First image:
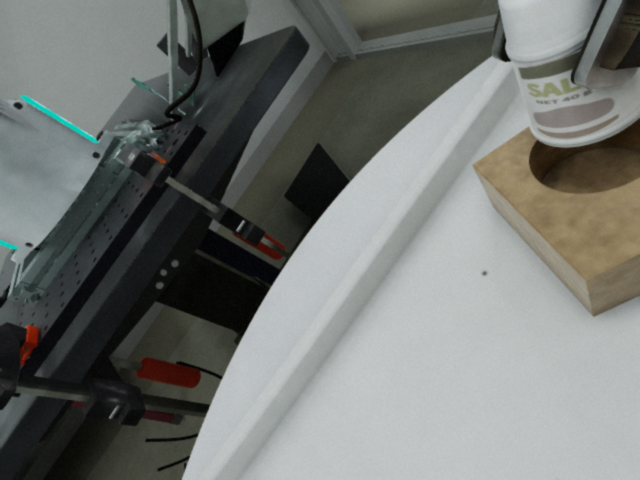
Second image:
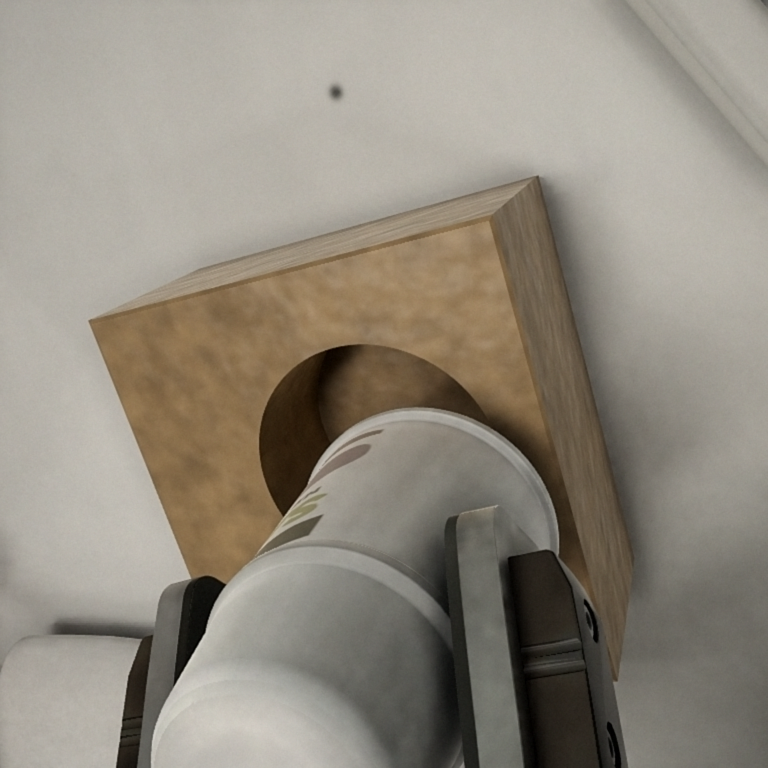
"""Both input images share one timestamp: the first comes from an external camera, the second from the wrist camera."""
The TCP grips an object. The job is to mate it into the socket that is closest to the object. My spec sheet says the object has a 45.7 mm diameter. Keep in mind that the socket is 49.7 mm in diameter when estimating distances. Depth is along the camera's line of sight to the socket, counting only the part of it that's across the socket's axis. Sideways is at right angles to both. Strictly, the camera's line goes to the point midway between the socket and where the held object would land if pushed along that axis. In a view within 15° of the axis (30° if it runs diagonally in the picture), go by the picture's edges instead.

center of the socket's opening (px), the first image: (590, 148)
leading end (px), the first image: (586, 106)
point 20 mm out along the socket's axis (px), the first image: (587, 118)
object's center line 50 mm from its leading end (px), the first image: (557, 15)
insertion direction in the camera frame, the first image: [0.60, 0.47, 0.65]
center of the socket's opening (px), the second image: (376, 467)
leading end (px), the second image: (428, 531)
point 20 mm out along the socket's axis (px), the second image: (339, 517)
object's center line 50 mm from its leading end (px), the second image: (329, 691)
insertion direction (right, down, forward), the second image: [0.32, -0.35, 0.88]
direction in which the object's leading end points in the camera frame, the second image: [0.29, -0.25, 0.92]
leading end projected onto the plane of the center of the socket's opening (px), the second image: (446, 498)
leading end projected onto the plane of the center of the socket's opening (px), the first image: (589, 125)

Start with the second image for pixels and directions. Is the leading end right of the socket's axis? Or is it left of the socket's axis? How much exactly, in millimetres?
right, 14 mm

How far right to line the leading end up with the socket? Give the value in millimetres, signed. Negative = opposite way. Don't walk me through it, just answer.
-14

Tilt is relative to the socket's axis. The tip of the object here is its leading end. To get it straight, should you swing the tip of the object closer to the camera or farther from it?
closer
